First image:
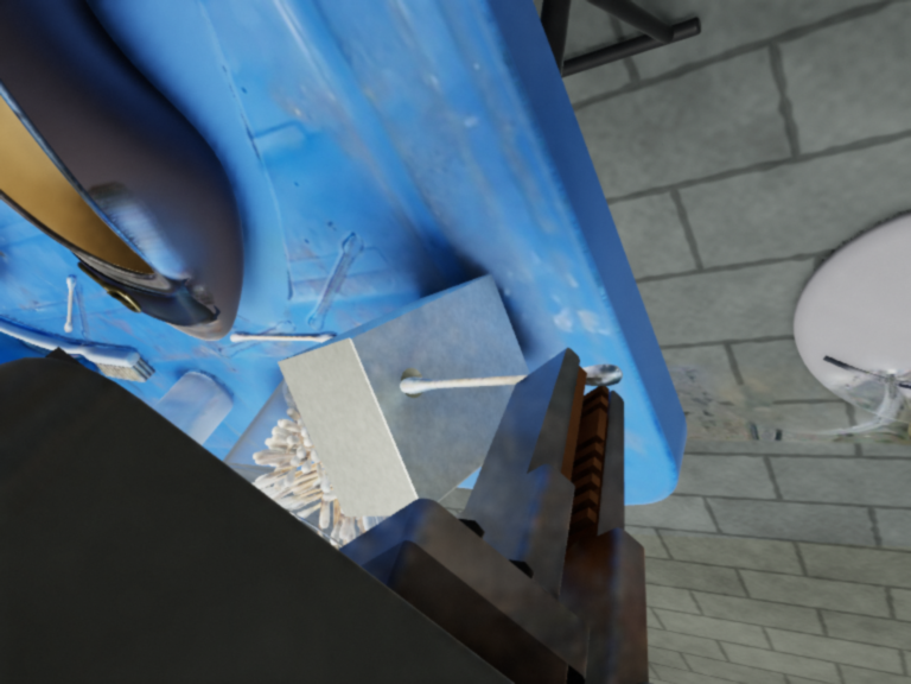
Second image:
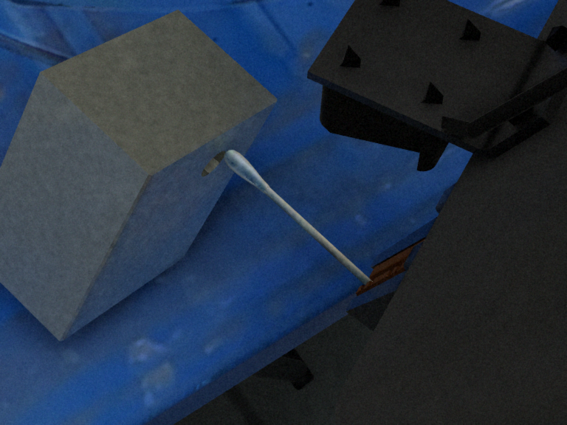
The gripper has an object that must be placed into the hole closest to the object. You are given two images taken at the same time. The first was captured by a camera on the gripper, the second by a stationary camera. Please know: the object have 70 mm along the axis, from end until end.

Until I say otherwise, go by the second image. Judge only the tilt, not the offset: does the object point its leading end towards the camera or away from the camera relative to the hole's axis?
away
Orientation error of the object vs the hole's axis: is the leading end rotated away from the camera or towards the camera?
away
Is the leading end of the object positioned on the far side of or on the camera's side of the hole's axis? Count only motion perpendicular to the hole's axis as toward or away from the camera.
camera's side
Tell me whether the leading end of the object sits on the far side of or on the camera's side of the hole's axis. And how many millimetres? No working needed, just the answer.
2.7 mm to the camera's side
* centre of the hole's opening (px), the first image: (412, 382)
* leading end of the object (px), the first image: (402, 385)
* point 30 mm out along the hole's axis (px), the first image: (489, 365)
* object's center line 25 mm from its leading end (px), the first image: (464, 382)
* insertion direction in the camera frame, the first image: [-0.71, 0.20, 0.68]
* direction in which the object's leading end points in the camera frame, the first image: [-0.69, 0.08, 0.72]
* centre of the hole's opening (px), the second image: (213, 163)
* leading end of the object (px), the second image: (226, 152)
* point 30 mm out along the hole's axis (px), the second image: (296, 240)
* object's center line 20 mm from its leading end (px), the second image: (280, 202)
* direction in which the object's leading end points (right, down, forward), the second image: [-0.70, -0.64, 0.31]
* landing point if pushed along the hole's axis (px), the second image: (222, 149)
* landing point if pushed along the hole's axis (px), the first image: (399, 386)
